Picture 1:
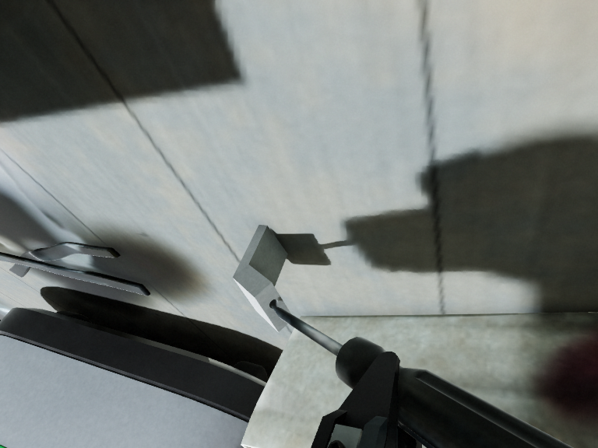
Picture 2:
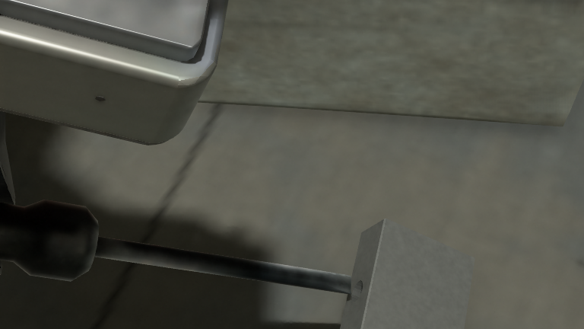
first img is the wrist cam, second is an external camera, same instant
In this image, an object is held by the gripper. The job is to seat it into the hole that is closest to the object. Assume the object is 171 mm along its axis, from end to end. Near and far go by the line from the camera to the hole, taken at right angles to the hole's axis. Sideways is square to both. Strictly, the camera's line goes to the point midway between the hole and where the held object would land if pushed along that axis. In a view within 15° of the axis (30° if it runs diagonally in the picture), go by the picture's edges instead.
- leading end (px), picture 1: x=274, y=308
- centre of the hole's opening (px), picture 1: x=273, y=304
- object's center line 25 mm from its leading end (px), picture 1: x=292, y=320
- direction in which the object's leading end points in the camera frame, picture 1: [-0.51, -0.07, 0.86]
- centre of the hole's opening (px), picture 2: x=357, y=291
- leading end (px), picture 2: x=350, y=285
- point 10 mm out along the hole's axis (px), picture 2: x=329, y=279
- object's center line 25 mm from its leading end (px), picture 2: x=274, y=272
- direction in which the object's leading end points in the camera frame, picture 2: [0.92, 0.20, 0.34]
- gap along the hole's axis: 3.5 mm
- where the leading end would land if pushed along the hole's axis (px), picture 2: x=360, y=289
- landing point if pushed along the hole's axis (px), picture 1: x=271, y=306
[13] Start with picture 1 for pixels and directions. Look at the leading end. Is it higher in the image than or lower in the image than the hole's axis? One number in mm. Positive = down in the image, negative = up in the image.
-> 2.1
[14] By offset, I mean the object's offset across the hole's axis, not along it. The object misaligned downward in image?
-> Yes
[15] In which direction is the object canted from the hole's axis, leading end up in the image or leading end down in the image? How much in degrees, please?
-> 4.6° down
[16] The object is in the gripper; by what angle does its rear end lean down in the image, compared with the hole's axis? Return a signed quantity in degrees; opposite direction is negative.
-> -4.6
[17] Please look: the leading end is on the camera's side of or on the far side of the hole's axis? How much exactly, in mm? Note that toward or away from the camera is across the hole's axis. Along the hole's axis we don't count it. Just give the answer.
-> 0.4 mm to the camera's side
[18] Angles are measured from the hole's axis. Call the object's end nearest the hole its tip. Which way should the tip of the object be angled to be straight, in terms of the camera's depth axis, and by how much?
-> Toward the camera, 11.2°
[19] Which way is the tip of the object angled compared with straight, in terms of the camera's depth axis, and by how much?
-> Away from the camera, 11.2°
